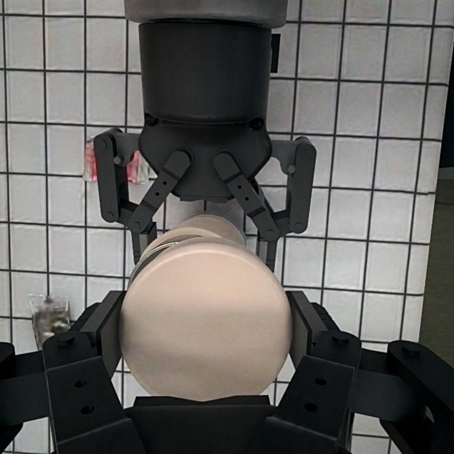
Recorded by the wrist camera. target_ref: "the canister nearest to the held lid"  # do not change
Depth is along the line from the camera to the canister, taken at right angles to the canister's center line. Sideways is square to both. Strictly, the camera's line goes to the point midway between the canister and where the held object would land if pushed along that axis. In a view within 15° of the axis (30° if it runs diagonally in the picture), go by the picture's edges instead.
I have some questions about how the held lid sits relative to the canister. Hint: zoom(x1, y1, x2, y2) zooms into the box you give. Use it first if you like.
zoom(30, 150, 300, 420)
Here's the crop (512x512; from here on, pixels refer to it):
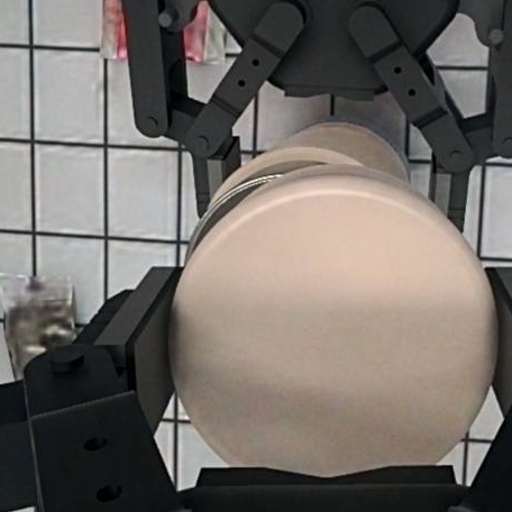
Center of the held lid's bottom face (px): [336, 300]
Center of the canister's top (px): [290, 281]
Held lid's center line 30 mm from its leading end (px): [334, 343]
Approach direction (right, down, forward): [0.05, -0.11, 0.99]
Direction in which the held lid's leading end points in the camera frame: [-0.04, -0.05, 1.00]
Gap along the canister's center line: 15.4 mm
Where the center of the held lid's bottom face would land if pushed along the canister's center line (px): [342, 280]
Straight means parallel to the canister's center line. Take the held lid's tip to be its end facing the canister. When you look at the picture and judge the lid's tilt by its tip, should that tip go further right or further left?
The tip should go further right.
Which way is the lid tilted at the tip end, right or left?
Left
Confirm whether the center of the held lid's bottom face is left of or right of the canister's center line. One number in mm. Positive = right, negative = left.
12.4
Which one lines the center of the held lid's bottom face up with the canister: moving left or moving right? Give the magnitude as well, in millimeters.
Left, 12.4 mm
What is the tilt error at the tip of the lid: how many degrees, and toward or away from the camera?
5° away from the camera
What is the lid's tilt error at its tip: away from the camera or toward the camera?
The tip is off by 5° away from the camera.
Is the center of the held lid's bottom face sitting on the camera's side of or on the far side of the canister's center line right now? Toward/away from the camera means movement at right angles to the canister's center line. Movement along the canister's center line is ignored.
Camera's side
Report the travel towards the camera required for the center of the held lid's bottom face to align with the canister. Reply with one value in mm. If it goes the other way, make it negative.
-5.7
